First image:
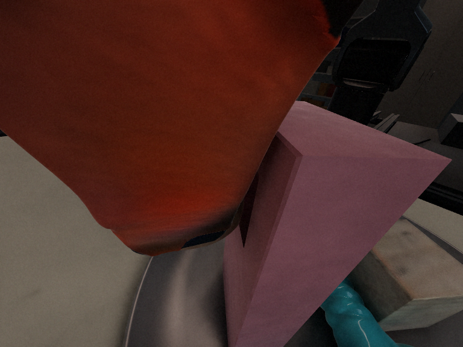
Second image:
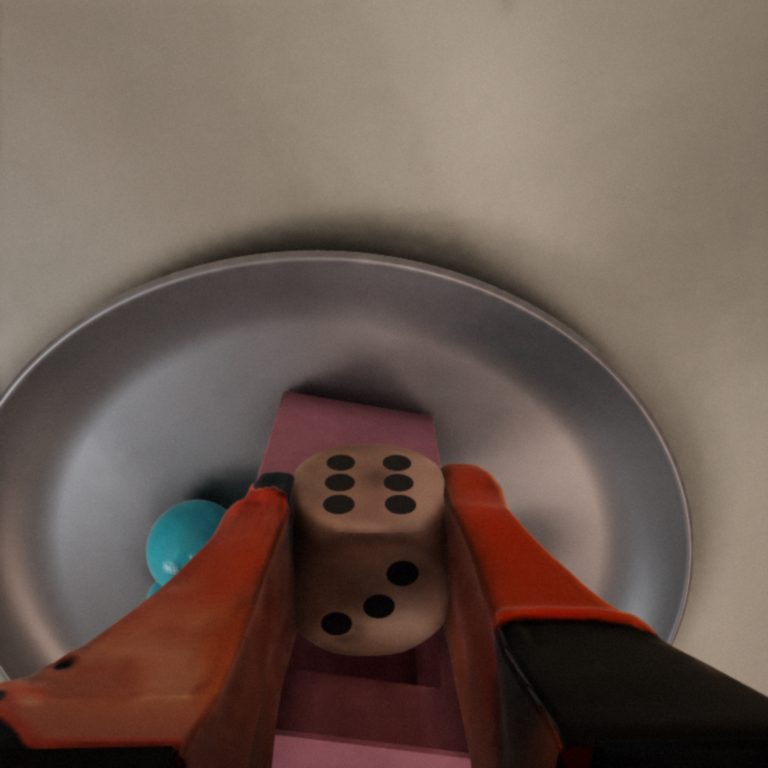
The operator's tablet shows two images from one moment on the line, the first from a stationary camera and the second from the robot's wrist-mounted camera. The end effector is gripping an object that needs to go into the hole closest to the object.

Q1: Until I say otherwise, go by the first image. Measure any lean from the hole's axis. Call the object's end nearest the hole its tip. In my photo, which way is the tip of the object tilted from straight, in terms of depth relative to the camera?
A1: Away from the camera

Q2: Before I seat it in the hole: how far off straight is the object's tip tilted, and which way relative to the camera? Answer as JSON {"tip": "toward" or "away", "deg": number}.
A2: {"tip": "away", "deg": 9}

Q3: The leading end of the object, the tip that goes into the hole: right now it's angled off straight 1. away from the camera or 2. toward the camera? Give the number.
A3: 1

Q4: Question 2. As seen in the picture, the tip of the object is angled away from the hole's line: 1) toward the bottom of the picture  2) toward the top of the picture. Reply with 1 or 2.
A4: 2
